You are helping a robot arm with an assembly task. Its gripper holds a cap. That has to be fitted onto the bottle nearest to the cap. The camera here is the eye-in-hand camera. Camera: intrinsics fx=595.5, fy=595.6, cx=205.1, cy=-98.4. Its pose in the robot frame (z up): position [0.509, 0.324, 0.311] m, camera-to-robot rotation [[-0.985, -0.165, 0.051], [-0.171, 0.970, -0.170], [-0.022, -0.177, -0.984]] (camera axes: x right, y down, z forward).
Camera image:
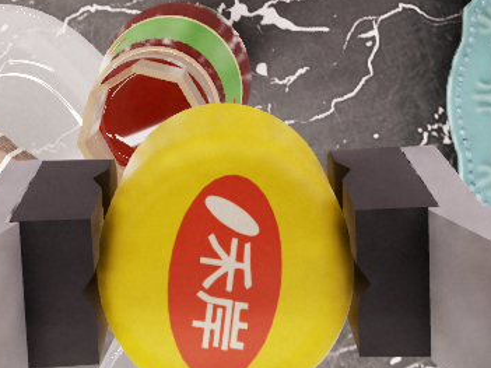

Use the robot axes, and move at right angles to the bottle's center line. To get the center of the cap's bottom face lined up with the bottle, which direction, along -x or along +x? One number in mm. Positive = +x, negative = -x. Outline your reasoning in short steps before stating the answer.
Move right ≈ -15.4 mm, along [-0.99, -0.17, 0.00]
Move toward the bottom of the picture ≈ -5.3 mm, along [-0.17, 0.99, 0.00]
x: -15.4 × -0.99 + -5.3 × -0.17 = 16.1 mm
Answer: 16.1
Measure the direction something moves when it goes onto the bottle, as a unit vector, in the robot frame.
[0.00, 0.00, -1.00]
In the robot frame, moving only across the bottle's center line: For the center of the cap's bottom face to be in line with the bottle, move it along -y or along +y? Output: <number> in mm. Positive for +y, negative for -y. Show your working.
Move right ≈ -15.4 mm, along [-0.99, -0.17, 0.00]
Move toward the bottom of the picture ≈ -5.3 mm, along [-0.17, 0.99, 0.00]
y: -15.4 × -0.17 + -5.3 × 0.99 = -2.6 mm
Answer: -2.6
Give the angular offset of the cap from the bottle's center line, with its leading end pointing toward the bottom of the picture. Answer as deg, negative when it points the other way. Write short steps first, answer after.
Leading end at [224, 212]
10 mm back along its center line: [224, 246]
If it were straight, that would be at [224, 238]
The difference has a component of 8.5 px toward the bottom of the picture
At about 8.5 px/mm, that's 8.5 / 8.5 = 1.0 mm
Its rear end leans asin(1.0 / 10) = 6° that way, so its leading end points toward the top of the picture
Answer: -6
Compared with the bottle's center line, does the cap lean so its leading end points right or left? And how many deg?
0°
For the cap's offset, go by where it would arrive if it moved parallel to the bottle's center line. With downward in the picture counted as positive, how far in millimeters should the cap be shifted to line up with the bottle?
-5.3 mm
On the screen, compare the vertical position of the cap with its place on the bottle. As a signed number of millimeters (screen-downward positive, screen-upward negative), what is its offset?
+5.3 mm
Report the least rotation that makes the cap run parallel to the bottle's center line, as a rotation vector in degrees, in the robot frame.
[6, 1, 0]
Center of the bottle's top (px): [142, 132]
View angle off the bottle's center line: 13°
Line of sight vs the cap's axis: 23°
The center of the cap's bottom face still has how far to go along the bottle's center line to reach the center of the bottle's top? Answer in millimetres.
Can't tell exactly from nearly end-on: roughly 20 to 34 mm. A look from the side would help.
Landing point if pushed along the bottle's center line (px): [222, 162]
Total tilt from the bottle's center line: 6°
